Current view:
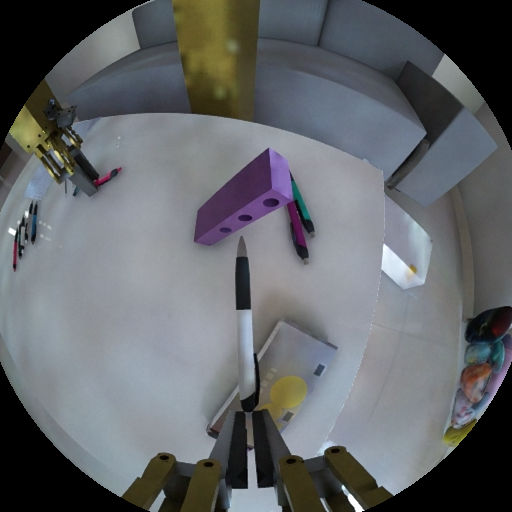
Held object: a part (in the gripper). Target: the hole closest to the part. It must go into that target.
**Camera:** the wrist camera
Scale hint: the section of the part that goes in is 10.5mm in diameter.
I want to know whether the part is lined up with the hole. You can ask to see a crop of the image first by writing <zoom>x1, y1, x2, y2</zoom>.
<zoom>200, 190, 300, 290</zoom>
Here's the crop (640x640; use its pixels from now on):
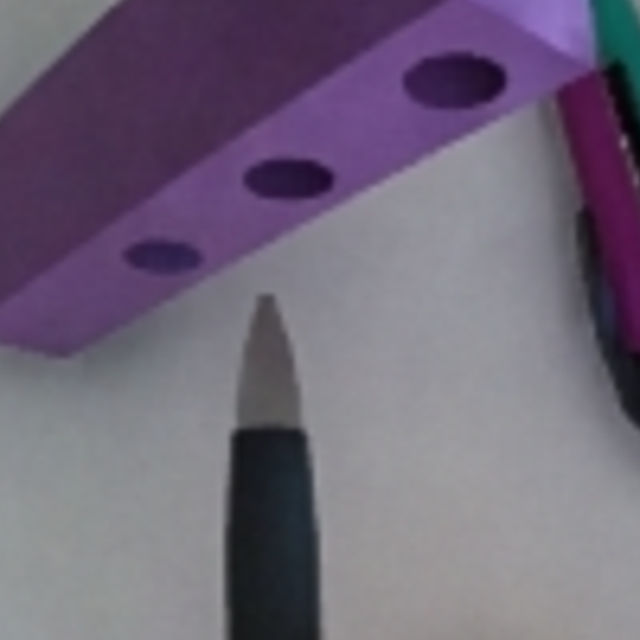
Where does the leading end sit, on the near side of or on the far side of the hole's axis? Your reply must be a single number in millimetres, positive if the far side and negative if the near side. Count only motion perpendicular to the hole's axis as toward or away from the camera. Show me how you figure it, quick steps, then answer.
Leading end at [266, 296], hole at [289, 179]
Gap along the axis ≈ 18.6 mm
Pushed straight in, it lands at [269, 160]
Its miss has a component of 18.9 px to the near side
Scale that way ≈ 3.78 px/mm
Offset = 18.9 / 3.78 = 5.0 mm
So: -5.0
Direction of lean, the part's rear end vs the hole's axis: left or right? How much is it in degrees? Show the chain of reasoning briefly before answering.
Leading end at [266, 296]
30 mm back along its center line: [271, 544]
If it were straight, that would be at [262, 544]
The difference has a component of 8.9 px right
At about 8.93 px/mm, that's 8.9 / 8.93 = 1.0 mm
Its rear end leans asin(1.0 / 30) = 2° that way, so its leading end points left
So: 2° right
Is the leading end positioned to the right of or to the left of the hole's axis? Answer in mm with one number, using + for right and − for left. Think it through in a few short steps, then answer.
Leading end at [266, 296], hole at [289, 179]
Gap along the axis ≈ 18.6 mm
Pushed straight in, it lands at [269, 160]
Its miss has a component of 19.9 px left
Scale that way ≈ 7.87 px/mm
Offset = 19.9 / 7.87 = 2.5 mm
So: -2.5
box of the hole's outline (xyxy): [242, 157, 335, 201]
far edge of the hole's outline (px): [288, 201]
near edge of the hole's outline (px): [290, 157]
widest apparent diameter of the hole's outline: 92 px
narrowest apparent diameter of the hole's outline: 44 px
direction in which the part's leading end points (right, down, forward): [-0.04, -0.95, 0.30]
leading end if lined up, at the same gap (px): [287, 312]
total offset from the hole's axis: 5.6 mm
